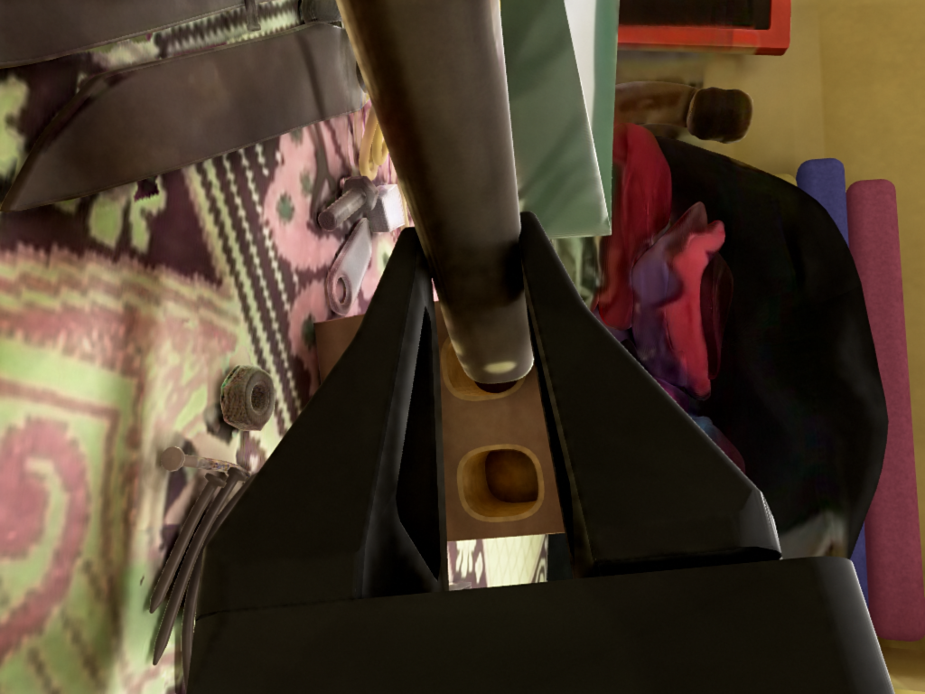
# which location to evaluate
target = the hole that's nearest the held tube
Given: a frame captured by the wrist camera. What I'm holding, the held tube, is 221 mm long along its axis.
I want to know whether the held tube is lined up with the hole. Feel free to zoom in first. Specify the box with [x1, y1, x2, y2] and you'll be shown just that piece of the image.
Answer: [310, 180, 630, 500]
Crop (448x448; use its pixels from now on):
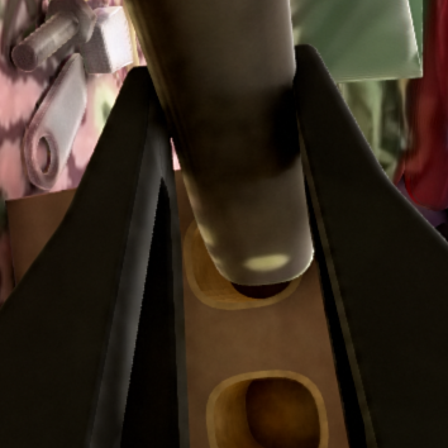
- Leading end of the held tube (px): (263, 247)
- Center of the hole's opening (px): (242, 255)
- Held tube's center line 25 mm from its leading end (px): (252, 195)
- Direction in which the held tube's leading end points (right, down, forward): [0.12, 0.35, 0.93]
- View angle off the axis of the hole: 16 deg
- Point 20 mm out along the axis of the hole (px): (210, 254)
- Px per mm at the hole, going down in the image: 5.3
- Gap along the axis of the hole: 2.9 mm
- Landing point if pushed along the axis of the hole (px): (267, 247)
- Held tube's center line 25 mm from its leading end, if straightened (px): (223, 245)
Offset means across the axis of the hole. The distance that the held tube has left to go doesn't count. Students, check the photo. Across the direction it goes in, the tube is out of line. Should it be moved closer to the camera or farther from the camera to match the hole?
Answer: Farther
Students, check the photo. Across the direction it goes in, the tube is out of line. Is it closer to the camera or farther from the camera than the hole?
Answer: Closer
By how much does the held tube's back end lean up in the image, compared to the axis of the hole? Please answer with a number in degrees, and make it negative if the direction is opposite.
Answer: 19
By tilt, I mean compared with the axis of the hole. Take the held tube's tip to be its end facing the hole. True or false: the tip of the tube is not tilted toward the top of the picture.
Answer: True
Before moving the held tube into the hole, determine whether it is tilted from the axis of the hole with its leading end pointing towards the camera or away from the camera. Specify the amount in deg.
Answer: 10 deg away
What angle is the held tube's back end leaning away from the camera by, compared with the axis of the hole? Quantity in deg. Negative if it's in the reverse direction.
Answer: -10
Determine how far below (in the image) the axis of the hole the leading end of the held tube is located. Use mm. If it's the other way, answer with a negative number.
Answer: -1.7
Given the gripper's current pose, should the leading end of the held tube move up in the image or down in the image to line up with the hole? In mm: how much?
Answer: 1.7 mm down
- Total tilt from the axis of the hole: 22 deg
